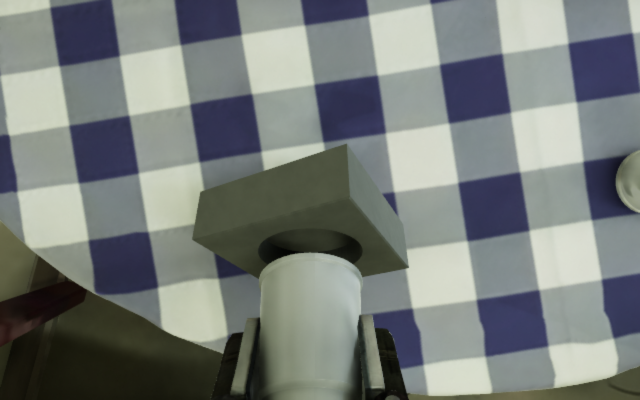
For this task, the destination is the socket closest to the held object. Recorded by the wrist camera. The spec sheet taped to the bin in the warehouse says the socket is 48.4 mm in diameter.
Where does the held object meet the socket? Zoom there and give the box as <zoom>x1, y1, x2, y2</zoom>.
<zoom>160, 120, 440, 400</zoom>
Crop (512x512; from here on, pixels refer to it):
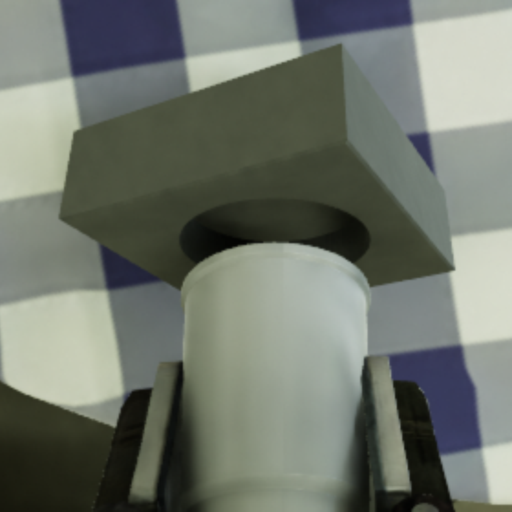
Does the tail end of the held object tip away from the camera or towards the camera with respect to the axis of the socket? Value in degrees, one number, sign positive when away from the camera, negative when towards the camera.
-10
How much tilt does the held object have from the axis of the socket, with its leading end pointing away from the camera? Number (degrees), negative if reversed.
10
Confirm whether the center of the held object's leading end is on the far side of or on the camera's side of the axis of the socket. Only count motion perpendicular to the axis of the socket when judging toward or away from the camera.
Camera's side
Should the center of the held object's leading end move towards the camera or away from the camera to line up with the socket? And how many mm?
3.0 mm away
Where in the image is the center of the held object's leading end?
(275, 295)
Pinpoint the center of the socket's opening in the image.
(275, 244)
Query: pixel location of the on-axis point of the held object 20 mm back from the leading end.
(275, 374)
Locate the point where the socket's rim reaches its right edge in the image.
(370, 243)
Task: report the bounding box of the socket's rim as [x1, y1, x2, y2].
[179, 198, 370, 281]
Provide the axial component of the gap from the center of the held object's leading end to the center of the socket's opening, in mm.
15.1
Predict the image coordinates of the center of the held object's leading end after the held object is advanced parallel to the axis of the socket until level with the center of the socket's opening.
(276, 238)
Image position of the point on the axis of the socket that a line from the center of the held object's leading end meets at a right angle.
(274, 300)
